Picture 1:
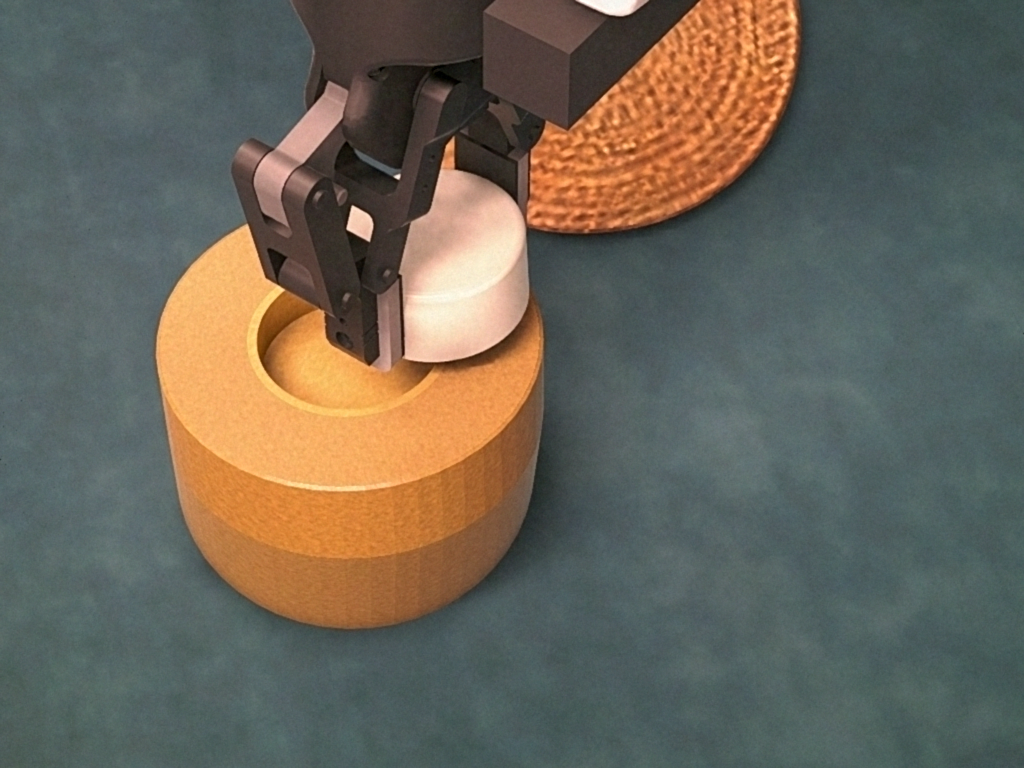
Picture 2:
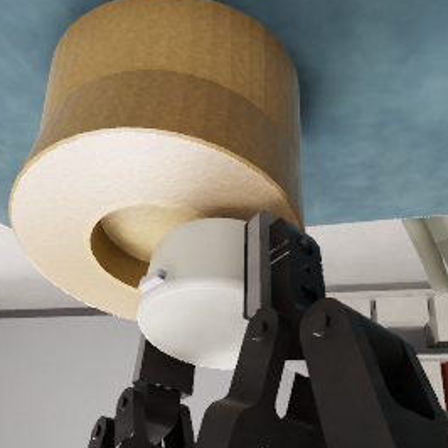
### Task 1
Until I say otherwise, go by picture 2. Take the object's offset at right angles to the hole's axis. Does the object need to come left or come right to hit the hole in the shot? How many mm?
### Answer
Left, 25.3 mm
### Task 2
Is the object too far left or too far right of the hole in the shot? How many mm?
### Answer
Right, 25.3 mm
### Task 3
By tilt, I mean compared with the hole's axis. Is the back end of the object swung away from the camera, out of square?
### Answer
No
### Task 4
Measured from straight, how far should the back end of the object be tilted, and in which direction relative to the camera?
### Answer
2°, away from the camera
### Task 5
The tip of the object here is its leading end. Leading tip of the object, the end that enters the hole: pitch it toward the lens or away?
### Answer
Toward the lens
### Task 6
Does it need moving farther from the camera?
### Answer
Yes.
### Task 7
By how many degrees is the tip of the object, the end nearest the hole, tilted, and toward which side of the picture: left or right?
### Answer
2° to the right
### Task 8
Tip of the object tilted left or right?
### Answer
Right
